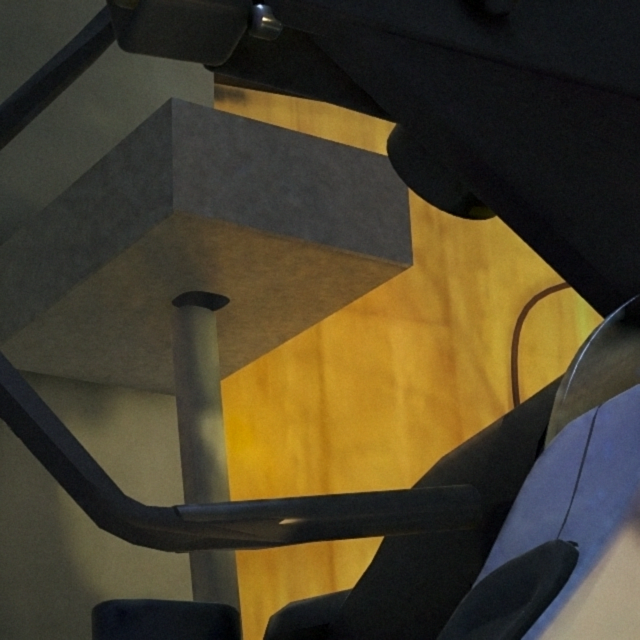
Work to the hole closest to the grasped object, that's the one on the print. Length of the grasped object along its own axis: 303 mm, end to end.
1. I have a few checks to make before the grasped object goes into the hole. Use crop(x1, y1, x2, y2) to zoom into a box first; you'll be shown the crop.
crop(70, 250, 280, 460)
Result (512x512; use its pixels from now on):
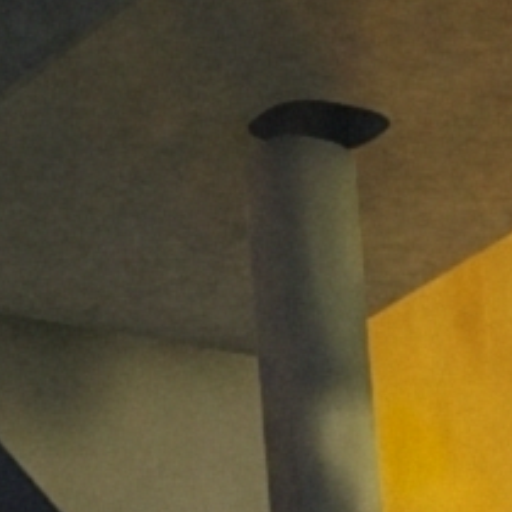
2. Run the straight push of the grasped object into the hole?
No. Tilt the grasped object's tail end 3 degrees left and 7 degrees away from the camera, pivoting on its leading end. Move the grasped object 2 mm right. Then push it straight in.
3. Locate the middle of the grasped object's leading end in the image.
x=298, y=154
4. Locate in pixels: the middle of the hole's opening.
x=318, y=125
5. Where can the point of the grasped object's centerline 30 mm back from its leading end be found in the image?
x=318, y=417
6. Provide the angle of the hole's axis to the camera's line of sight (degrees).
67 degrees
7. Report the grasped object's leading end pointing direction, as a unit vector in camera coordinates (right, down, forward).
[-0.10, -0.87, 0.48]
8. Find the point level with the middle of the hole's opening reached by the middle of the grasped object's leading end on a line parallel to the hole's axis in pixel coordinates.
x=297, y=129
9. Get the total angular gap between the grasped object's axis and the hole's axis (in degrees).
8 degrees
